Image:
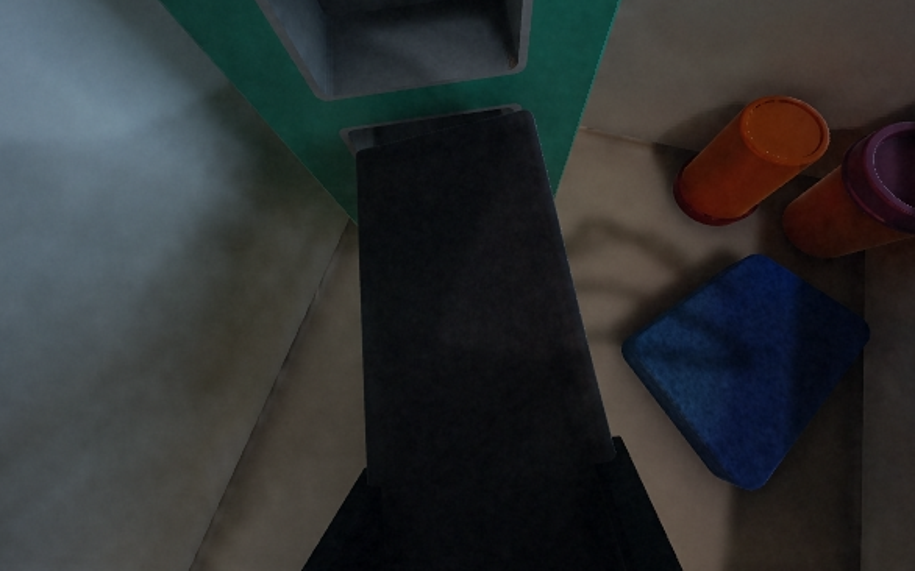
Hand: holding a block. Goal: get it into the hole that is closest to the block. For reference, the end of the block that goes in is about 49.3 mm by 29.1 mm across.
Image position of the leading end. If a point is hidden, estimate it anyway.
(452, 156)
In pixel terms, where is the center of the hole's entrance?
(437, 149)
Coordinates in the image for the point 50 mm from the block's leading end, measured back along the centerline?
(475, 321)
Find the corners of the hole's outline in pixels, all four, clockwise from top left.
(345, 130), (514, 106), (510, 164), (376, 183)
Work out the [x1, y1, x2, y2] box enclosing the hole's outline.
[345, 106, 514, 183]
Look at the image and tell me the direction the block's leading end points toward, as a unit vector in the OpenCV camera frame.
[-0.13, -0.94, 0.33]
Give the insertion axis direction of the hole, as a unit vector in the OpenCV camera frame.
[-0.12, -0.94, 0.32]
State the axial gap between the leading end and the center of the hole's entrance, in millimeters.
11.2 mm
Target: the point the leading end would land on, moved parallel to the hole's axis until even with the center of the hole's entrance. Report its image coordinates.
(448, 125)
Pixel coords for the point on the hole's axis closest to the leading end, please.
(440, 178)
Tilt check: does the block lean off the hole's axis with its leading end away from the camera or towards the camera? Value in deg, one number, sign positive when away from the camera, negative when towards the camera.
1
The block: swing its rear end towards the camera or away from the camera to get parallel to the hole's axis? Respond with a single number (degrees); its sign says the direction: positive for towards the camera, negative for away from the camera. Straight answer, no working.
-1
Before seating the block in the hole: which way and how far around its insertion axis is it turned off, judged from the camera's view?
counterclockwise 8°
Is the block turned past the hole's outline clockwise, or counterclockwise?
counterclockwise
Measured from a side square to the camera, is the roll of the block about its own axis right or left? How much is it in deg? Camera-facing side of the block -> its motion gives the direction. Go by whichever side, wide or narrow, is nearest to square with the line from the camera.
left, 10°
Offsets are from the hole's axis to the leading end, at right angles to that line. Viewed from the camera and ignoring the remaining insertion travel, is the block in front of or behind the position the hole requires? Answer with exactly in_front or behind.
in_front
